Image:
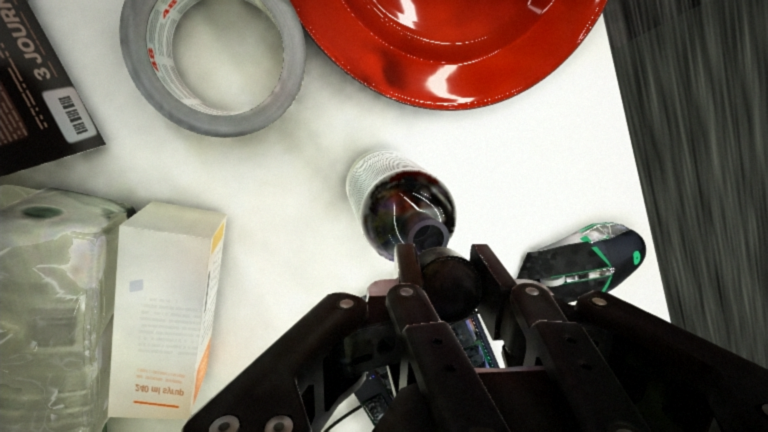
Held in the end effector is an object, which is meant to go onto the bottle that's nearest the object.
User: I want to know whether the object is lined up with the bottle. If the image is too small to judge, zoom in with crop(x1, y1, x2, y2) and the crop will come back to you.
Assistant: crop(360, 200, 500, 340)
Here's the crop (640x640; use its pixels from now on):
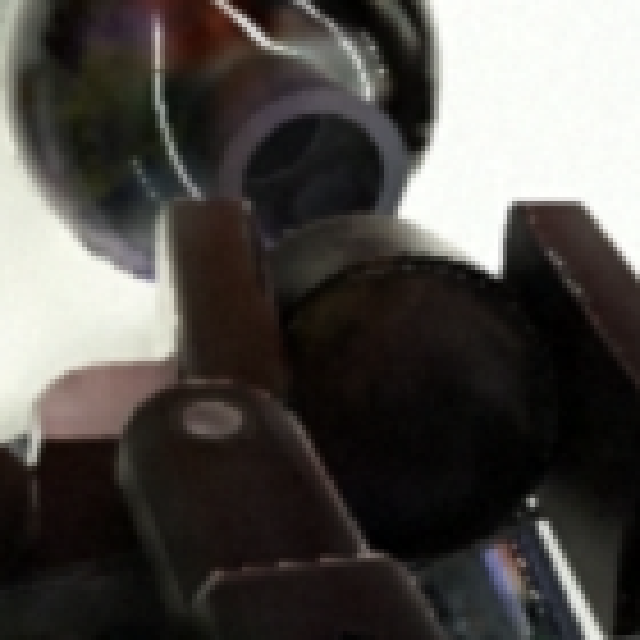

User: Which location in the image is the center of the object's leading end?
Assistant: [359, 353]

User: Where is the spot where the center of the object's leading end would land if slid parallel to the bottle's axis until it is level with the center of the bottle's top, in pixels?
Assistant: [251, 204]

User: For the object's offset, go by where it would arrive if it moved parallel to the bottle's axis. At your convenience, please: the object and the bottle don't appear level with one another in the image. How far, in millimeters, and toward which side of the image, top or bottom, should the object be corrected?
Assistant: Toward the top, 2.2 mm

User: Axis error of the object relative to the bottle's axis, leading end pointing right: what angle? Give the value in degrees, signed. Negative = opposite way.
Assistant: +7

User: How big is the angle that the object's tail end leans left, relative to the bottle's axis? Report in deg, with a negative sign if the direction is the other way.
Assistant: +7

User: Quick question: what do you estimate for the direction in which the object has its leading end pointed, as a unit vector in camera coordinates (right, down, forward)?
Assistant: [-0.06, -0.09, 0.99]

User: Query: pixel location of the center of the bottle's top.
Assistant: [313, 182]

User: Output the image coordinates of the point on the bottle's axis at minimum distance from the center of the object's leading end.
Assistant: [434, 326]

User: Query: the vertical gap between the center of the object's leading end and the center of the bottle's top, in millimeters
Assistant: 38.1 mm

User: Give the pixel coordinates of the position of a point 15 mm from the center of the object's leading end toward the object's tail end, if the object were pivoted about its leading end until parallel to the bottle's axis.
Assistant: [415, 431]

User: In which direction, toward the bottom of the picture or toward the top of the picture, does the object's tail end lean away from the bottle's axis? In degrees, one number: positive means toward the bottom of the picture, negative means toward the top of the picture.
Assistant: -12

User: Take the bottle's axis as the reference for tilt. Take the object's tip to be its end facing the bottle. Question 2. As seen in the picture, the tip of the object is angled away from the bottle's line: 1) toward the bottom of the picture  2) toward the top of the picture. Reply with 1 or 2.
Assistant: 1

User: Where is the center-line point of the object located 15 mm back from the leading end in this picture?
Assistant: [394, 397]

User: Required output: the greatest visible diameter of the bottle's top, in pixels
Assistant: 197 px

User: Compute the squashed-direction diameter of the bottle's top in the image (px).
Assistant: 175 px
